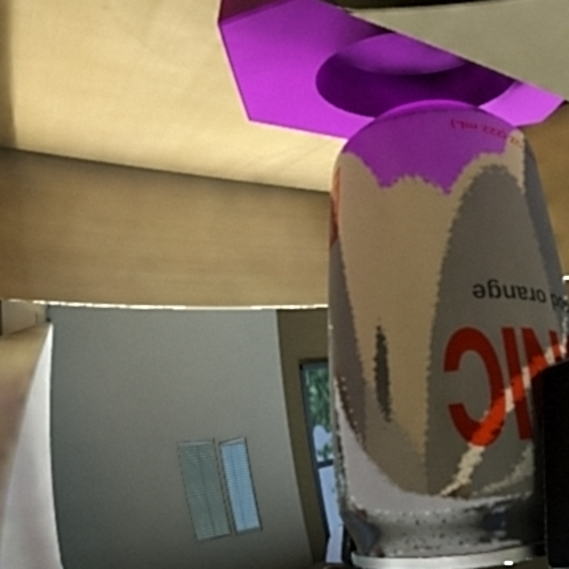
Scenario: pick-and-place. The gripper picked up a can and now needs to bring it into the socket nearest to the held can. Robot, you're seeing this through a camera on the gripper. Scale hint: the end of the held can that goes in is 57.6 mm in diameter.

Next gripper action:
Swing the can's back end 22° away from the camera, pivoting on its leading end. Shift the can 3.3 mm left and 8.2 mm toward the camera. Then guide it straight in.
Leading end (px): (432, 154)
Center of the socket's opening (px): (416, 82)
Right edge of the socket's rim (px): (516, 76)
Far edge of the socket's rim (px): (419, 119)
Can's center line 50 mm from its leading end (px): (448, 317)
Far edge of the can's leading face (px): (435, 199)
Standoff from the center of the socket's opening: 19.6 mm
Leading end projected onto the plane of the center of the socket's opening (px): (428, 93)
